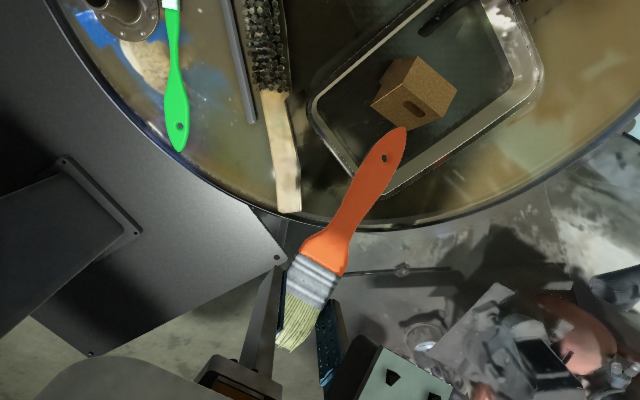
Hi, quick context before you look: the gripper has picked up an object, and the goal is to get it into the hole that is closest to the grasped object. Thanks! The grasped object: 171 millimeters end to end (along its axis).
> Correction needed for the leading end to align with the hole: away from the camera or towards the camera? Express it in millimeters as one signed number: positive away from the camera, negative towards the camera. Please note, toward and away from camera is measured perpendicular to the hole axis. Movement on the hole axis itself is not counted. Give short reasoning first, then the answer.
Leading end at (402, 128), hole at (413, 109)
Gap along the axis ≈ 15.4 mm
Pushed straight in, it lands at (412, 110)
Its miss has a component of 1.6 px away from the camera
Scale that way ≈ 0.8 px/mm
Offset = 1.6 / 0.8 = 2.0 mm
Answer: -2.0
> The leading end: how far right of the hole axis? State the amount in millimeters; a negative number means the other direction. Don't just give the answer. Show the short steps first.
Leading end at (402, 128), hole at (413, 109)
Gap along the axis ≈ 15.4 mm
Pushed straight in, it lands at (412, 110)
Its miss has a component of 0.6 px left
Scale that way ≈ 1.42 px/mm
Offset = 0.6 / 1.42 = 0.4 mm
Answer: -0.4
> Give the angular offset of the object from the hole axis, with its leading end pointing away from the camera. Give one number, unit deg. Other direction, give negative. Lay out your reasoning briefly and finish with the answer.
If it were straight, the object would be seen about 62° from end-on
It's seen about 64° from end-on
Its tail end leans 64 - 62 = 2° away from the camera, so its leading end points towards the camera
Answer: -2
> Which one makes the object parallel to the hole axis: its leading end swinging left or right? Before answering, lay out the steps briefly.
Leading end at (402, 128)
50 mm back along its center line: (366, 187)
If it were straight, that would be at (369, 188)
The difference has a component of 3.1 px left
At about 1.46 px/mm, that's 3.1 / 1.46 = 2.1 mm
Its tail end leans asin(2.1 / 50) = 2° that way, so its leading end points right
Answer: Left
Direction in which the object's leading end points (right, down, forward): [0.53, -0.84, 0.10]
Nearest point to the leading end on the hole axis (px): (404, 127)
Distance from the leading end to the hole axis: 2.1 mm
